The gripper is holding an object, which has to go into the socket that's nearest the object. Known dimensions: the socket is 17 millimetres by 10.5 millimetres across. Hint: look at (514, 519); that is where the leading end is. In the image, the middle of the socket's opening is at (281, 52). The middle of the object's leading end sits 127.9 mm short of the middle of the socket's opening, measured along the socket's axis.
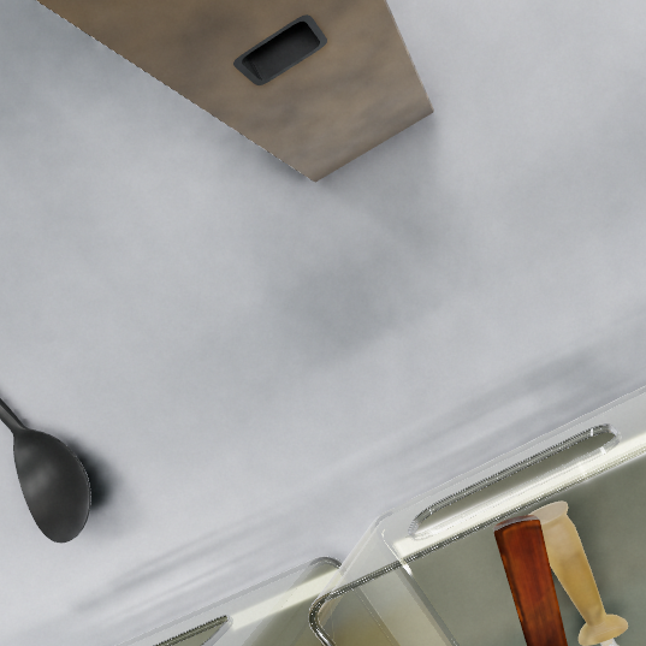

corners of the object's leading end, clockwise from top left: (491, 522), (535, 511), (539, 516), (492, 528)
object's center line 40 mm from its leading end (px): (541, 624)
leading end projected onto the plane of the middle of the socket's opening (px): (274, 73)
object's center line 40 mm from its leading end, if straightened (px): (562, 608)
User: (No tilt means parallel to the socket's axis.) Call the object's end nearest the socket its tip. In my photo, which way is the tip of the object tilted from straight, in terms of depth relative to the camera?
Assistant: Away from the camera
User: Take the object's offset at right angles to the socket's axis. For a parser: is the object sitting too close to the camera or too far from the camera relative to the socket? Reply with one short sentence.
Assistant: It is too far from the camera.
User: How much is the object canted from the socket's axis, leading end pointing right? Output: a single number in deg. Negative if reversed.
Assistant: 14
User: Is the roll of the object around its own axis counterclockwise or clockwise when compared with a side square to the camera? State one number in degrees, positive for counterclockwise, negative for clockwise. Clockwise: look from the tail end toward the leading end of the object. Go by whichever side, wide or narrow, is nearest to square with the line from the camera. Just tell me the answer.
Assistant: -2
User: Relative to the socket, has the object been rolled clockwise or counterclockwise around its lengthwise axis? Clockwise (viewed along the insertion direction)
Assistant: clockwise
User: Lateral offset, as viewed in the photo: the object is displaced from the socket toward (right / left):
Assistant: Left
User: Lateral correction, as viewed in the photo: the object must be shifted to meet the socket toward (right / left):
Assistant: Right
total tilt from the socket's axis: 16°
